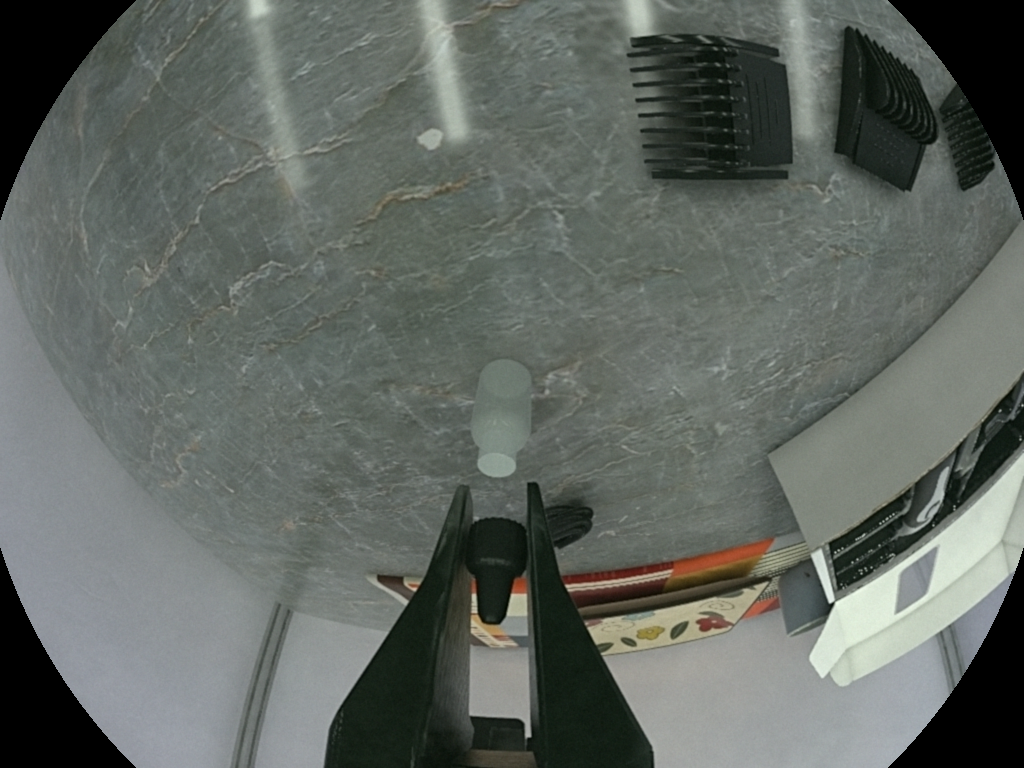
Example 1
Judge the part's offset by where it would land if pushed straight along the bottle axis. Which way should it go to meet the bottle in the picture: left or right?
Left
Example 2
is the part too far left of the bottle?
no
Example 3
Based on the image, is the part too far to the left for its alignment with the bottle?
No
